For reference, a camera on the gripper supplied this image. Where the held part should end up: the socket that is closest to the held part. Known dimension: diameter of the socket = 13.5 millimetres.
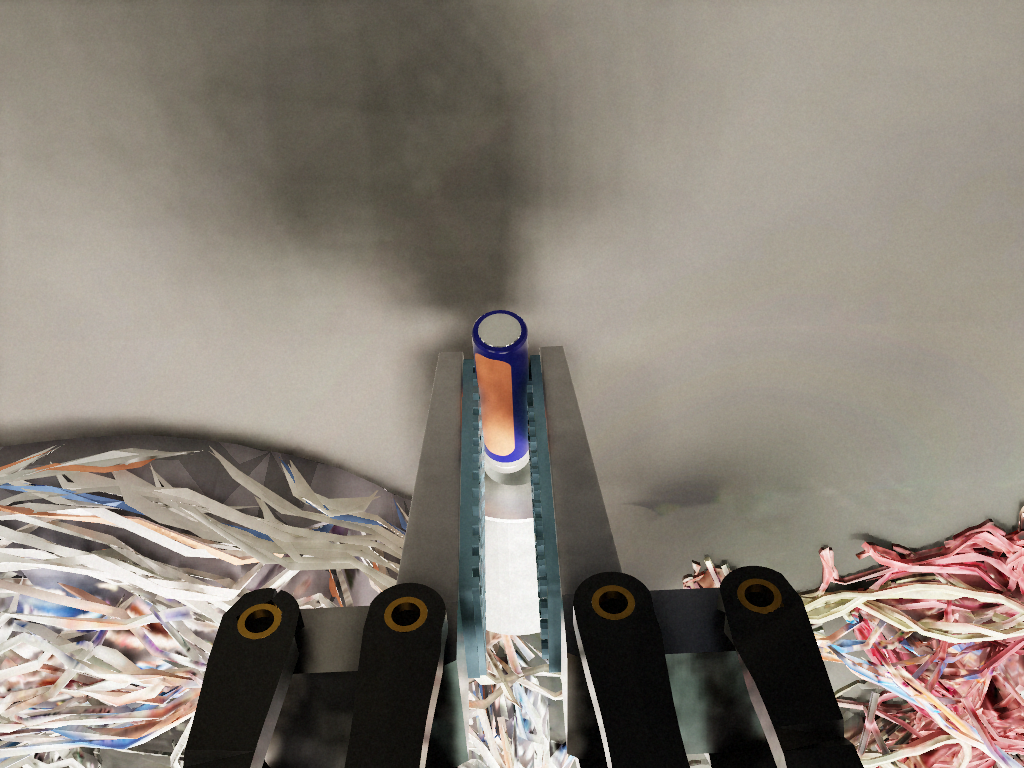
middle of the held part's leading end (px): [507, 456]
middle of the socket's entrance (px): [514, 464]
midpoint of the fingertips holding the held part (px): [504, 405]
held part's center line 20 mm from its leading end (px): [504, 405]
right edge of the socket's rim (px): [544, 463]
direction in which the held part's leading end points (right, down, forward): [0.03, 0.58, 0.81]
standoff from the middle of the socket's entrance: 2.9 mm
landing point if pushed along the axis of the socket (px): [507, 466]
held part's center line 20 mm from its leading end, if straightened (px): [505, 385]
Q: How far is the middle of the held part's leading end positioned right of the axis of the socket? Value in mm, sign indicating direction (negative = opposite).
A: -1.6
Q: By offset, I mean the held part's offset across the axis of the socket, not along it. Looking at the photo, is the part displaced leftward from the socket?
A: Yes
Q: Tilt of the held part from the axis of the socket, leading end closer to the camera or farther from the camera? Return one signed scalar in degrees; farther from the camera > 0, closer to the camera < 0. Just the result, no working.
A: 16
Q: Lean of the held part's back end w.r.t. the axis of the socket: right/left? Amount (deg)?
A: 1° left
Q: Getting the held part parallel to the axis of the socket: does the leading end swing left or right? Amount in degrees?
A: 1° left
